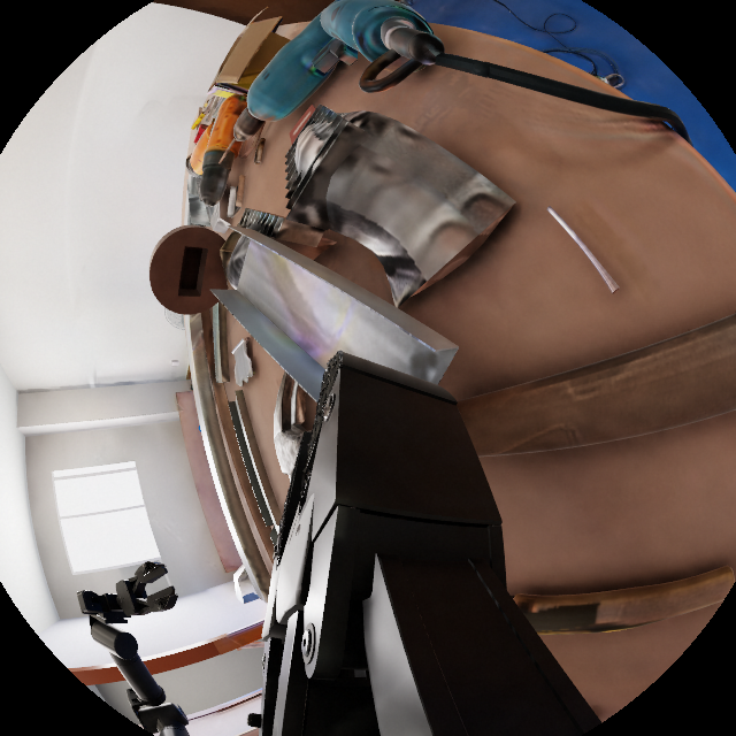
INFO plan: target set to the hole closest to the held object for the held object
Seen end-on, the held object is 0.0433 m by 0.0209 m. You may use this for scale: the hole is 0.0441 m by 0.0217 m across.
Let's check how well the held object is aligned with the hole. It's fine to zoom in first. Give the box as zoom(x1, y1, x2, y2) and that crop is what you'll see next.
zoom(130, 150, 380, 400)
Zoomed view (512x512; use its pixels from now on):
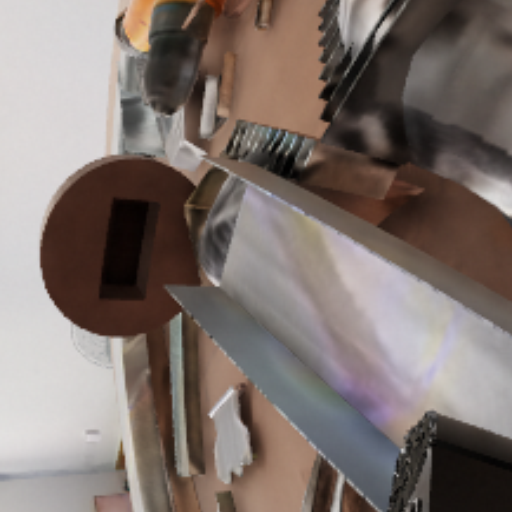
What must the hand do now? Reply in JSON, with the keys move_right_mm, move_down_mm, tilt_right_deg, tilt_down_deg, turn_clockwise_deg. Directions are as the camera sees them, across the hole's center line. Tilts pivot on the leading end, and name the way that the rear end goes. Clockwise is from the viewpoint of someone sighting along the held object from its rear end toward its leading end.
{"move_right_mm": -19.5, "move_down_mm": 19.4, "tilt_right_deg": -5, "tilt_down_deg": -9, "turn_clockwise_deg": -1}
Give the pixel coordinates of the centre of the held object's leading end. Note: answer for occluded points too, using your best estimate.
x=208, y=224
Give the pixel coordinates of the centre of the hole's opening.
x=128, y=250
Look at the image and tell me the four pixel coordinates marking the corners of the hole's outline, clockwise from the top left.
x=112, y=198, x=160, y=202, x=145, y=300, x=98, y=299
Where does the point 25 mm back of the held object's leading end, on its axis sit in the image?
x=240, y=249
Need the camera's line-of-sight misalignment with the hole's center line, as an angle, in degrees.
15
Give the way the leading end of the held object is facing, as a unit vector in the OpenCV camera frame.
[-0.70, -0.55, 0.46]
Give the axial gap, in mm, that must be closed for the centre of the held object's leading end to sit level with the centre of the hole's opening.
Unclear from nearly end-on: probably 73 to 102 mm. A side view would help.
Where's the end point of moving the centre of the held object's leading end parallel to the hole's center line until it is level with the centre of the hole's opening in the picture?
x=161, y=194
